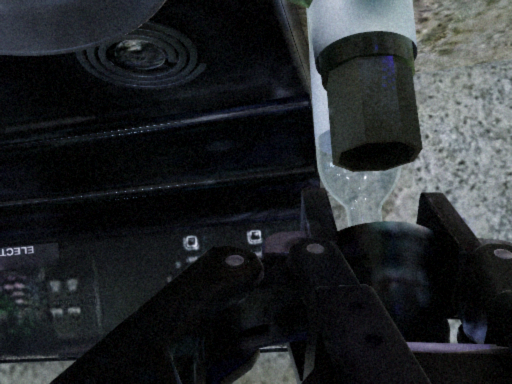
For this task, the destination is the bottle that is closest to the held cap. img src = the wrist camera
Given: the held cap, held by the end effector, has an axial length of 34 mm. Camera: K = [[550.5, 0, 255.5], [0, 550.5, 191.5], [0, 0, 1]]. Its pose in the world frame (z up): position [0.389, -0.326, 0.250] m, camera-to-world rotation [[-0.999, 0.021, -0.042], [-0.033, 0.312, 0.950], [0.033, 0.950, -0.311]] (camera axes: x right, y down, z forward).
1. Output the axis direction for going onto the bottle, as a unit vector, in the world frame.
[0.00, 0.00, -1.00]
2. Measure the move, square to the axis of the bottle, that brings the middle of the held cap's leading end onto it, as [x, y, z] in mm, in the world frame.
[0.3, -6.2, 0.0]
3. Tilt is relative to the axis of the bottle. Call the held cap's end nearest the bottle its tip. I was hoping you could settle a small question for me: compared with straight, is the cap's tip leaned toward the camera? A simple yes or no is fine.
No
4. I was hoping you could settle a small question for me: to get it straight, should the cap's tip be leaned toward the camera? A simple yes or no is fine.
Yes
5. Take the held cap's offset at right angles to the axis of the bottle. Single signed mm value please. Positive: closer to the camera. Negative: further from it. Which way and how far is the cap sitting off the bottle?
-6.1
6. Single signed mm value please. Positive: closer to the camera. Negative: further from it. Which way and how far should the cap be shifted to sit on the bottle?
6.1
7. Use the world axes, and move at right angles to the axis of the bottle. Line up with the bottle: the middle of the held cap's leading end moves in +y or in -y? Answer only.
-y
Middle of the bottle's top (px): (376, 156)
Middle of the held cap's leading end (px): (380, 243)
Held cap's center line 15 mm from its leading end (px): (384, 295)
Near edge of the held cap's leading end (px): (378, 221)
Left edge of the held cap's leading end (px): (325, 247)
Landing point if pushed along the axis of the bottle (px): (372, 164)
